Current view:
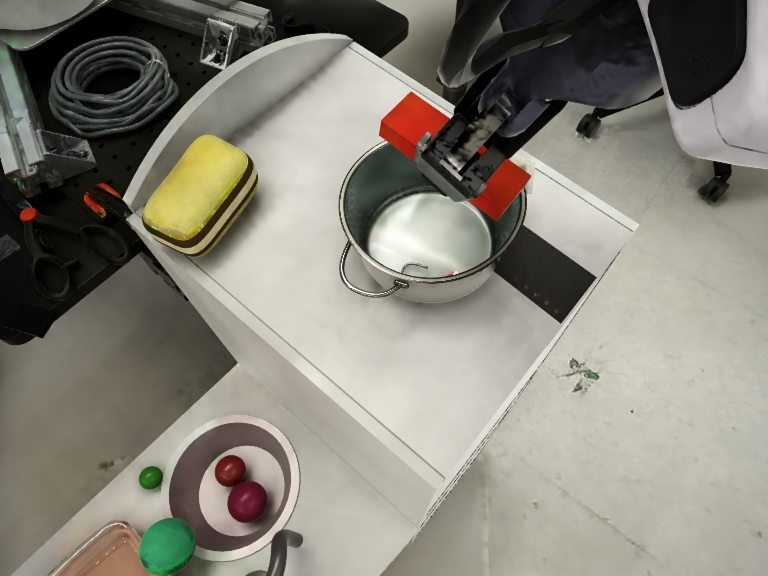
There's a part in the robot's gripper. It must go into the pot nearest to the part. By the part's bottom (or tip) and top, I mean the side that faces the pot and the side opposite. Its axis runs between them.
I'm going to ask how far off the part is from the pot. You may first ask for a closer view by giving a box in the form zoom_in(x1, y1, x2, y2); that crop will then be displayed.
zoom_in(320, 40, 710, 430)
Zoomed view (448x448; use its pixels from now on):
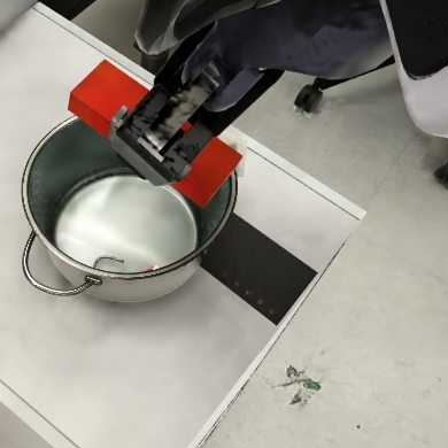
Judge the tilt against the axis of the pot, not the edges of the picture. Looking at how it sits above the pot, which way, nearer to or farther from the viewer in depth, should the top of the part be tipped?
Away from the viewer
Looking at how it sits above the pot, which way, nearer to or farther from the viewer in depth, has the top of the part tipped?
Toward the viewer
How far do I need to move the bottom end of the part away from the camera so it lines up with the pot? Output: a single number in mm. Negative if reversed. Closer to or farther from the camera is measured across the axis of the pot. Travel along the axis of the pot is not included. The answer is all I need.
-2
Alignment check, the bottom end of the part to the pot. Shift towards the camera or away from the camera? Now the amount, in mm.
2 mm towards
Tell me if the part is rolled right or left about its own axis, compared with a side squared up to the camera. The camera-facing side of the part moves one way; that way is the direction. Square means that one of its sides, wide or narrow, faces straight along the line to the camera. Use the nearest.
Left
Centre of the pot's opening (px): (129, 183)
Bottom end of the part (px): (150, 140)
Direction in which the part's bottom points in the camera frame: [-0.12, 0.35, 0.93]
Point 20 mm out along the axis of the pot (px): (131, 161)
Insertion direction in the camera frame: [0.03, 0.46, 0.89]
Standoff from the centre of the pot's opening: 36 mm
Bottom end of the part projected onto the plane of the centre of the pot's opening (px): (145, 182)
